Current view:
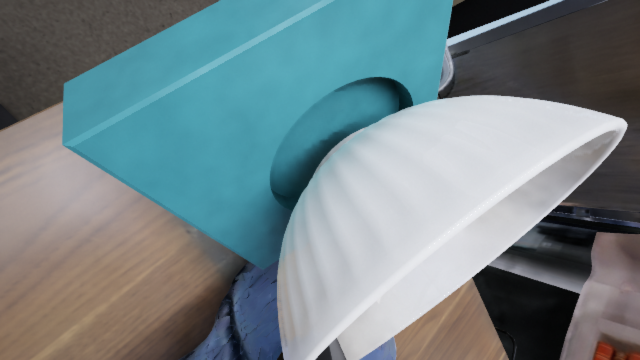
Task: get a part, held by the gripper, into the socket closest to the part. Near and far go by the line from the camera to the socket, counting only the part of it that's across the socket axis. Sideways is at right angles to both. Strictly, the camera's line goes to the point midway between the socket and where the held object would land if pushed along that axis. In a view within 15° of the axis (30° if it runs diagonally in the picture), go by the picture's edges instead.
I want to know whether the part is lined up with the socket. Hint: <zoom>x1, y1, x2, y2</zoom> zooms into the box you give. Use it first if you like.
<zoom>200, 0, 520, 320</zoom>
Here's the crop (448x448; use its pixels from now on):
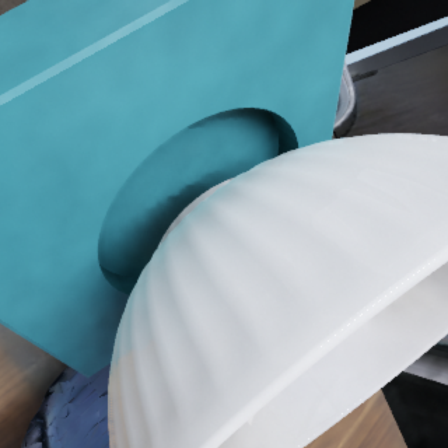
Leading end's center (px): (219, 239)
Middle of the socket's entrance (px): (205, 218)
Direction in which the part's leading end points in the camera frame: [-0.50, -0.66, 0.56]
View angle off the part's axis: 59.1°
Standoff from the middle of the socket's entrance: 2.0 mm
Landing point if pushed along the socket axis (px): (216, 235)
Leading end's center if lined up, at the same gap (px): (208, 221)
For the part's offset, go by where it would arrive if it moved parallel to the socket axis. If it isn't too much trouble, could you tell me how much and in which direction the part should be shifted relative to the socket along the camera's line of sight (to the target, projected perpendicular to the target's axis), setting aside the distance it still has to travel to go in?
13.7 mm toward the camera
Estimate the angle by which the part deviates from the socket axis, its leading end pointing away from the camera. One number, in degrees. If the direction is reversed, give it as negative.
0.7
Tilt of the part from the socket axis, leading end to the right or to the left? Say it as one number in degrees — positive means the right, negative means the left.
-1.2
